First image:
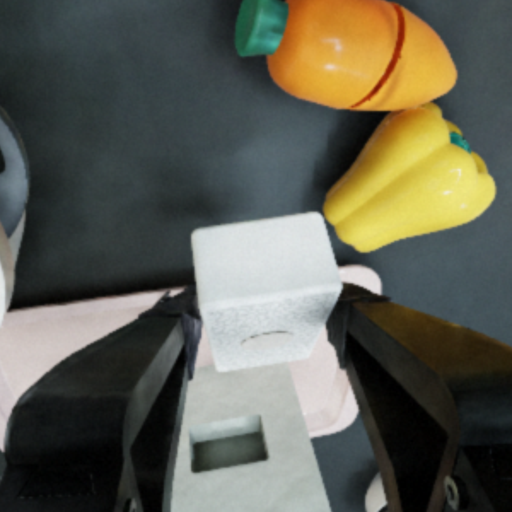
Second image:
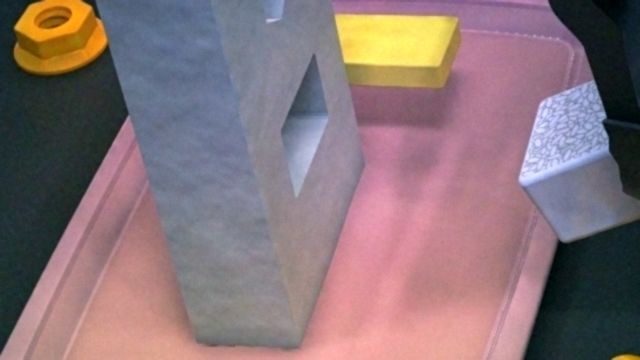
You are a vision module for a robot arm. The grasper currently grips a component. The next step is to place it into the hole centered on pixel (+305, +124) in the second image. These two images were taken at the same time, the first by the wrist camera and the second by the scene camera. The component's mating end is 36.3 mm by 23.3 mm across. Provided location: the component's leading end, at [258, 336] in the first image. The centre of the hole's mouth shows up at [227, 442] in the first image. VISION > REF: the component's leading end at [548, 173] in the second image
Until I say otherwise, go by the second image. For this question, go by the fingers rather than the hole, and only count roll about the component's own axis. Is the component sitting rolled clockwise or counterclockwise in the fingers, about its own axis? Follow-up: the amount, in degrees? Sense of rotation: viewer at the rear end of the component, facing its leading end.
counterclockwise, 6°
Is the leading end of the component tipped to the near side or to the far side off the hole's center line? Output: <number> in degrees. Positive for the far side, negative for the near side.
+15
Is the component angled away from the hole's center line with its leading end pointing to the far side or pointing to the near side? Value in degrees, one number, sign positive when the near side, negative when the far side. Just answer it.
-15
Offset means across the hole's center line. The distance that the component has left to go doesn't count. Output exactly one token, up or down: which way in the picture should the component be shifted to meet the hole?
up
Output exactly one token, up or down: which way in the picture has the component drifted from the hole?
down
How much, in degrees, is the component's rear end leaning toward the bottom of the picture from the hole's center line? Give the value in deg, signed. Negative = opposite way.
-20
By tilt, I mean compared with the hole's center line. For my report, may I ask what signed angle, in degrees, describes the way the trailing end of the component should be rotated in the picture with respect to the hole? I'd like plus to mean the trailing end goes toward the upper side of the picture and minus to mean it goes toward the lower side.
-20°
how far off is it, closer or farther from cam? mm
closer, 15 mm
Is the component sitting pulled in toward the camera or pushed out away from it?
Pulled in toward the camera, 15 mm.
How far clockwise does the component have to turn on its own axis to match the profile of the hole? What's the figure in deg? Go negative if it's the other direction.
-1
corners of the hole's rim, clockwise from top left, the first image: [188, 426], [260, 413], [269, 459], [191, 474]
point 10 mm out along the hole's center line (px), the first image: [225, 431]
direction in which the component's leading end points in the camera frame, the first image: [0.03, 0.48, 0.87]
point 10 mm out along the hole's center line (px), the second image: [339, 125]
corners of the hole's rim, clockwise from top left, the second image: [314, 51], [329, 117], [296, 199], [280, 132]
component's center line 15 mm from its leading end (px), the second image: [597, 155]
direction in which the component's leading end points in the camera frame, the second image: [-0.80, 0.32, 0.52]
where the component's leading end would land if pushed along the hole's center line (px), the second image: [288, 166]
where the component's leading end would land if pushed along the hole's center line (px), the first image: [265, 436]
